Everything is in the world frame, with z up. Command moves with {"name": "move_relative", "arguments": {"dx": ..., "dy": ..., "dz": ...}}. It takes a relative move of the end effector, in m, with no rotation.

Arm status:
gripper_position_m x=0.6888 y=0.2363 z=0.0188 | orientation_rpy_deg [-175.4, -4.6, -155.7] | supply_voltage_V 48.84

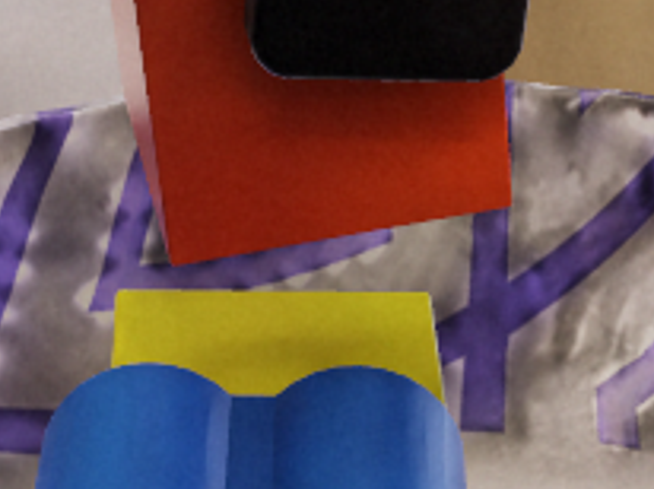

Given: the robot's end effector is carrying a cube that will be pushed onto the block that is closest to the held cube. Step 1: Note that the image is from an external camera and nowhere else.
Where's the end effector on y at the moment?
0.2363
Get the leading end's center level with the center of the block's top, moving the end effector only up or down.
{"name": "move_relative", "arguments": {"dx": 0.0000, "dy": 0.0000, "dz": -0.0197}}
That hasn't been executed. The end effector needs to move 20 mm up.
{"name": "move_relative", "arguments": {"dx": 0.0000, "dy": 0.0000, "dz": 0.0200}}
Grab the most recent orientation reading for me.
[-175.4, -4.6, -155.7]
